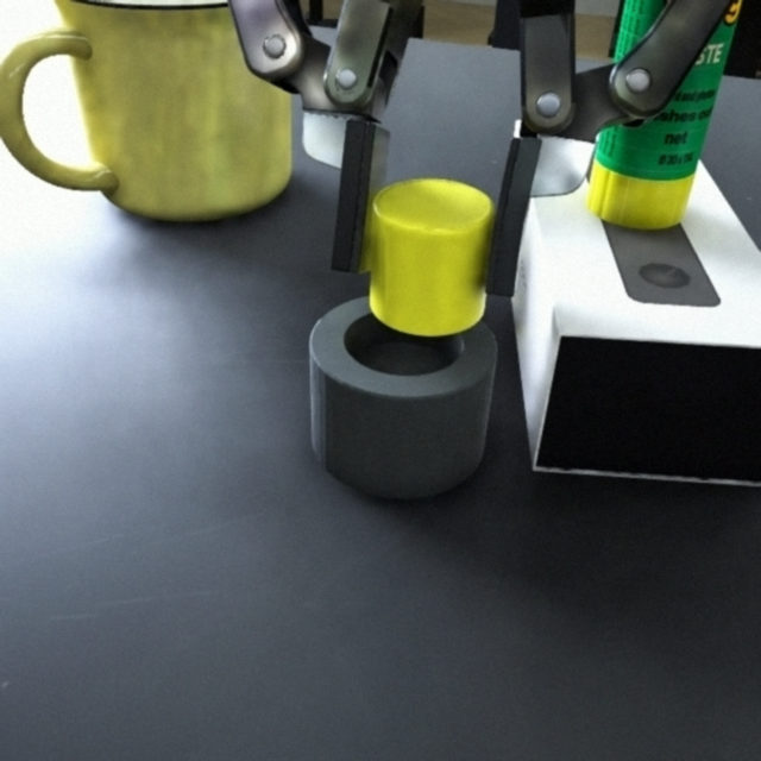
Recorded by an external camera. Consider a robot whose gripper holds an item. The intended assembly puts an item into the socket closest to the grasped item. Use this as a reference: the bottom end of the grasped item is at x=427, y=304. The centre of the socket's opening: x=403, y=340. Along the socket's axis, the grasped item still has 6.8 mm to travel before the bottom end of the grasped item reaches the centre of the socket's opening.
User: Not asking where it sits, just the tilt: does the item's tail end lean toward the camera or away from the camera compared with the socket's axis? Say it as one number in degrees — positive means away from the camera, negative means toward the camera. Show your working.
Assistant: Leading end at x=427, y=304
20 mm back along its center line: x=431, y=236
If it were straight, that would be at x=432, y=235
The difference has a component of 0.7 px toward the camera
At about 1.8 px/mm, that's 0.7 / 1.8 = 0.4 mm
Its tail end leans asin(0.4 / 20) = 1° that way, so its leading end points away from the camera
Answer: -1

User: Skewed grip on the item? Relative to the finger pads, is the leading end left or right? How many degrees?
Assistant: right, 1°

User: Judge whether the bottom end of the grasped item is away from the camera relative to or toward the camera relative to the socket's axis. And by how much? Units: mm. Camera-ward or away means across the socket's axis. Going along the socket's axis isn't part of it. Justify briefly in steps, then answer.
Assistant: Leading end at x=427, y=304, socket at x=403, y=340
Gap along the axis ≈ 6.8 mm
Pushed straight in, it lands at x=425, y=325
Its miss has a component of 15.9 px away from the camera
Scale that way ≈ 2.06 px/mm
Offset = 15.9 / 2.06 = 7.7 mm
Answer: away, 7.7 mm

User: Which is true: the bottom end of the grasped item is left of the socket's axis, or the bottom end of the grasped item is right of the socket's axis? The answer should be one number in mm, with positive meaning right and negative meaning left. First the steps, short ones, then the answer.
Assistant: Leading end at x=427, y=304, socket at x=403, y=340
Gap along the axis ≈ 6.8 mm
Pushed straight in, it lands at x=425, y=325
Its miss has a component of 20.8 px right
Scale that way ≈ 3.75 px/mm
Offset = 20.8 / 3.75 = 5.5 mm
Answer: 5.5
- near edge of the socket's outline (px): x=400, y=375
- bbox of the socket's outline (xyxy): [344, 308, 463, 375]
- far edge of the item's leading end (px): x=428, y=275
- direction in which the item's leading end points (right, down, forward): [-0.02, 0.79, 0.61]
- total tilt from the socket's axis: 1°
